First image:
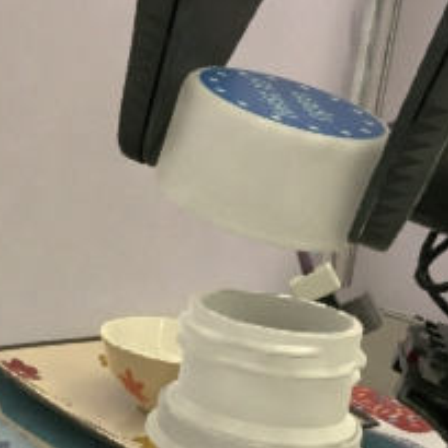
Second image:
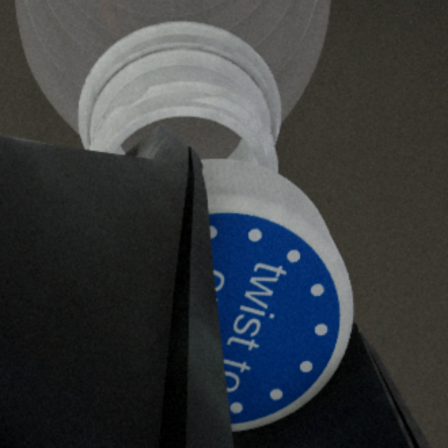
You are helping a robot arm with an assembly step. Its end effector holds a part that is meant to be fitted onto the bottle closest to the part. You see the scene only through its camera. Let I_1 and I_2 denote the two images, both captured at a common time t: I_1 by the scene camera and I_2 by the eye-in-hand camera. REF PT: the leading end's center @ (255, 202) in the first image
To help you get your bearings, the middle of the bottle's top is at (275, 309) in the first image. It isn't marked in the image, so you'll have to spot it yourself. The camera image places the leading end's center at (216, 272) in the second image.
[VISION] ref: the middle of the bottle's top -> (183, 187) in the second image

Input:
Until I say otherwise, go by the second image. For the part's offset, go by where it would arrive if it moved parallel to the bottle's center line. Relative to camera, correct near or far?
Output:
Near
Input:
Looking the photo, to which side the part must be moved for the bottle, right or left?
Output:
Left
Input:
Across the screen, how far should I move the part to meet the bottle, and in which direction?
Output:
3.3 mm to the left
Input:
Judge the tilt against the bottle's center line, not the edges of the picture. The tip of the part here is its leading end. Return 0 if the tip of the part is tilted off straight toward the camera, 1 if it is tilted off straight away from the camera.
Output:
1
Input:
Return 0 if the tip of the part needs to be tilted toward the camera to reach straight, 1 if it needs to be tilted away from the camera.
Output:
0
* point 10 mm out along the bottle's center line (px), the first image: (286, 242)
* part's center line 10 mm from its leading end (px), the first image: (278, 138)
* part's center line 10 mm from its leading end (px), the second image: (220, 303)
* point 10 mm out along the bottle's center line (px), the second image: (186, 227)
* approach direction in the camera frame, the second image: [-0.02, -0.59, 0.81]
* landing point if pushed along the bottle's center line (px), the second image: (208, 209)
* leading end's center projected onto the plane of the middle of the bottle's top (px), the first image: (240, 302)
